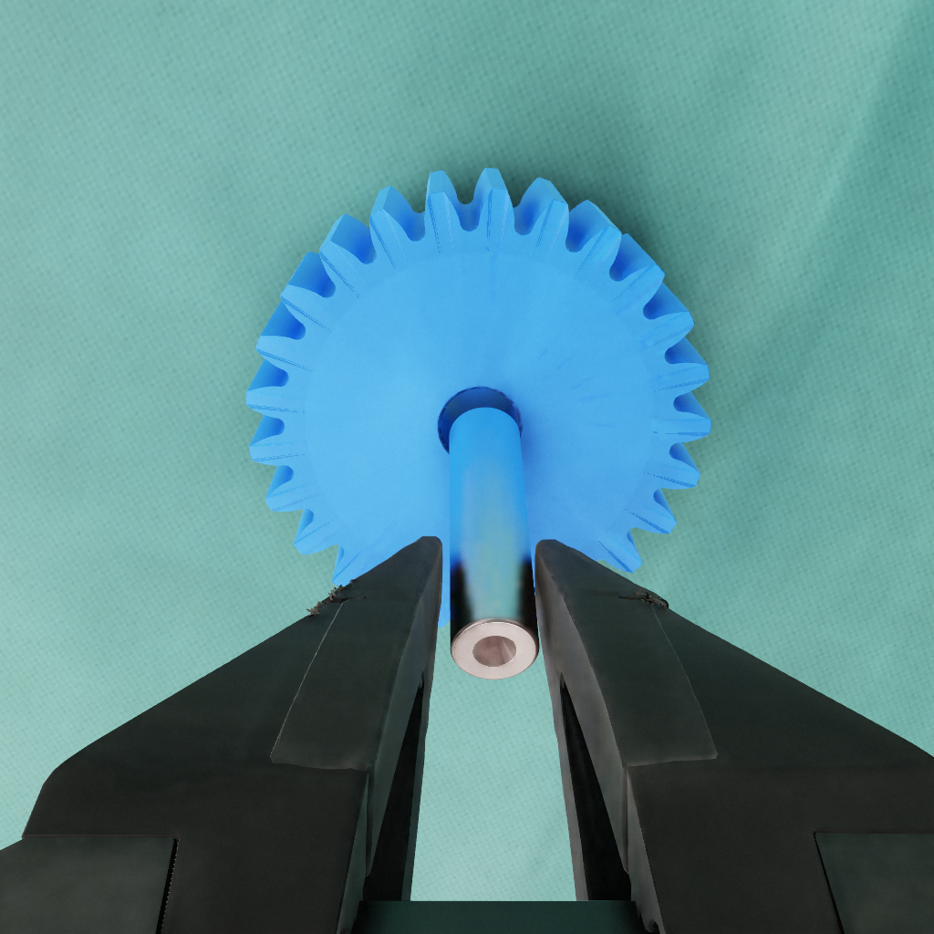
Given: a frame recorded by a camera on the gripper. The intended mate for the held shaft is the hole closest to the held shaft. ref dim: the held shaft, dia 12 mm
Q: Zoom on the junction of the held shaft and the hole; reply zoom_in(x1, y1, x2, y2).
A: zoom_in(340, 360, 640, 660)
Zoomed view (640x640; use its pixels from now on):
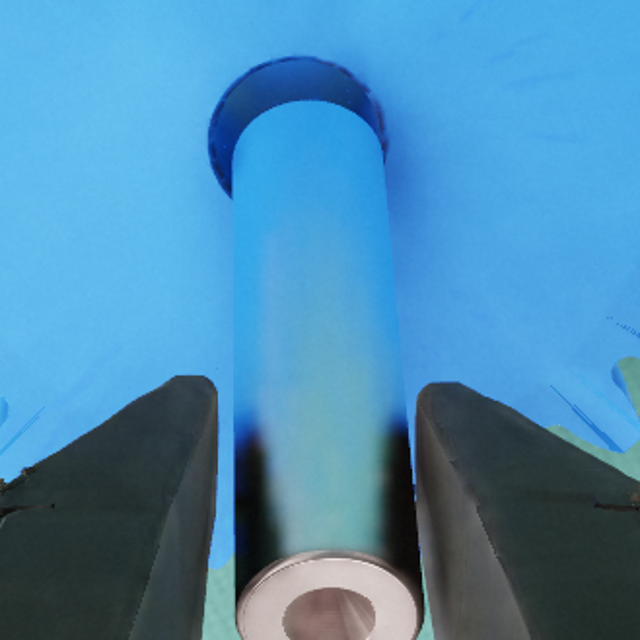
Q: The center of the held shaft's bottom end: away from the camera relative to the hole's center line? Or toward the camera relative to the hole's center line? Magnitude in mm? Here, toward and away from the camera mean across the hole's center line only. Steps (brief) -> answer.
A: Leading end at (307, 159), hole at (297, 142)
Gap along the axis ≈ 4.1 mm
Pushed straight in, it lands at (305, 142)
Its miss has a component of 1.0 px away from the camera
Scale that way ≈ 11.57 px/mm
Offset = 1.0 / 11.57 = 0.1 mm
=> 0.1 mm away
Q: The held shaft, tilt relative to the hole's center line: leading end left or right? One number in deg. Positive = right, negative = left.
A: 2
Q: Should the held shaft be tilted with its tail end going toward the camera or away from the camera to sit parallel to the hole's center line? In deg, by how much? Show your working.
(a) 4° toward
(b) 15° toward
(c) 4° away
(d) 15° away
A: If it were straight, the held shaft would be seen about 20° from end-on
It's seen about 35° from end-on
Its tail end leans 35 - 20 = 15° away from the camera, so its leading end points toward the camera
=> b
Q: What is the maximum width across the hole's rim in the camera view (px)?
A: 167
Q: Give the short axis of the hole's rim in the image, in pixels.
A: 156
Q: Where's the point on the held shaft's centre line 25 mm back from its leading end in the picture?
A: (317, 362)
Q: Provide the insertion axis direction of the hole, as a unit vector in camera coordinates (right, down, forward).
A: [-0.02, -0.37, 0.93]
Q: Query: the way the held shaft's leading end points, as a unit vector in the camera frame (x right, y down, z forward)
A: [-0.02, -0.60, 0.80]
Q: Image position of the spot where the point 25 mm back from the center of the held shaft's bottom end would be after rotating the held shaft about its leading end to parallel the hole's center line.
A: (321, 281)
